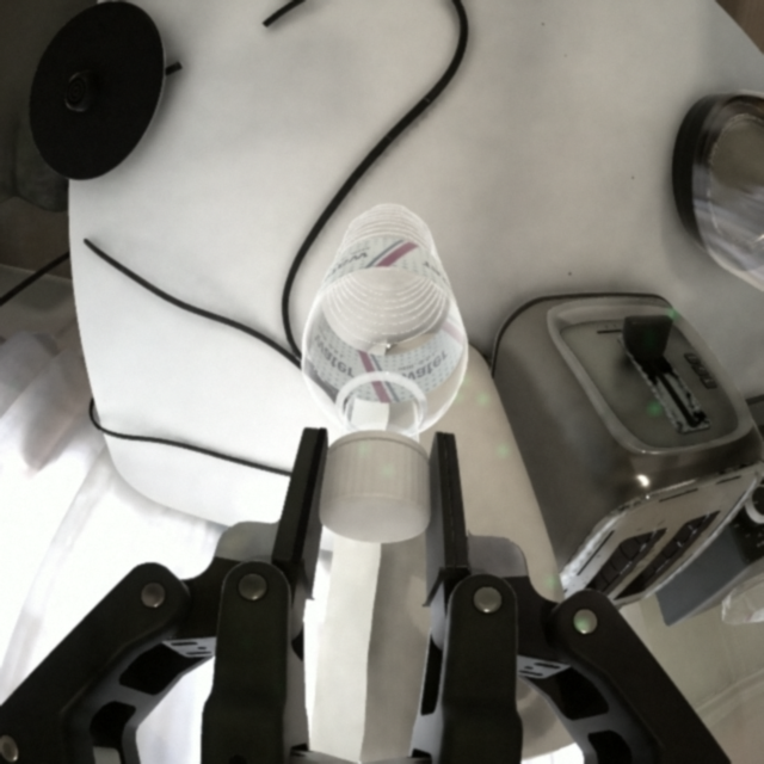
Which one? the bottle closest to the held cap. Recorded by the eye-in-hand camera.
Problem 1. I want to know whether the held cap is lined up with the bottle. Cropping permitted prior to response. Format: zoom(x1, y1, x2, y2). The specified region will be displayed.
zoom(290, 390, 470, 570)
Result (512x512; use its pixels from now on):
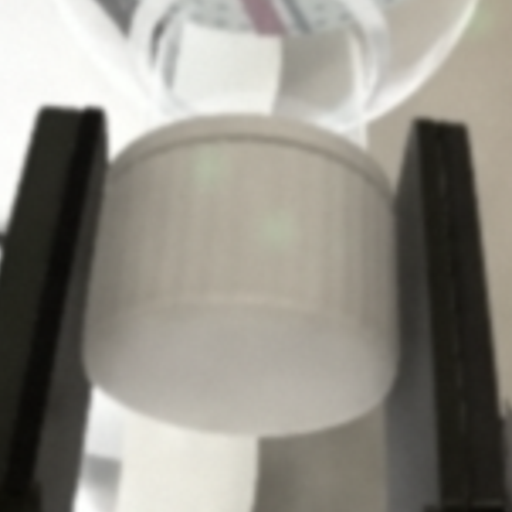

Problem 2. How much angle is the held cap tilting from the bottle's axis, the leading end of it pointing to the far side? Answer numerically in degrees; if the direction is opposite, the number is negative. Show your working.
Leading end at (247, 207)
10 mm back along its center line: (242, 299)
If it were straight, that would be at (242, 294)
The difference has a component of 5.6 px to the far side
At about 6.47 px/mm, that's 5.6 / 6.47 = 0.9 mm
Its rear end leans asin(0.9 / 10) = 5° that way, so its leading end points to the near side
Final answer: -5

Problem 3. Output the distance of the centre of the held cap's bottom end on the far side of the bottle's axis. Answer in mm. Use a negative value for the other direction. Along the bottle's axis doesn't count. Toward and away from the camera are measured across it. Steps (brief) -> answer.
Leading end at (247, 207), bottle at (252, 174)
Gap along the axis ≈ 4.6 mm
Pushed straight on, it lands at (248, 170)
Its miss has a component of 3.9 px to the near side
Scale that way ≈ 6.85 px/mm
Offset = 3.9 / 6.85 = 0.6 mm
Final answer: -0.6
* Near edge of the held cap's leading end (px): (251, 113)
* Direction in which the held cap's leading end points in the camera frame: [0.03, -0.68, 0.73]
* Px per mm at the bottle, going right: 10.3
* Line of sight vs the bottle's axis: 48°
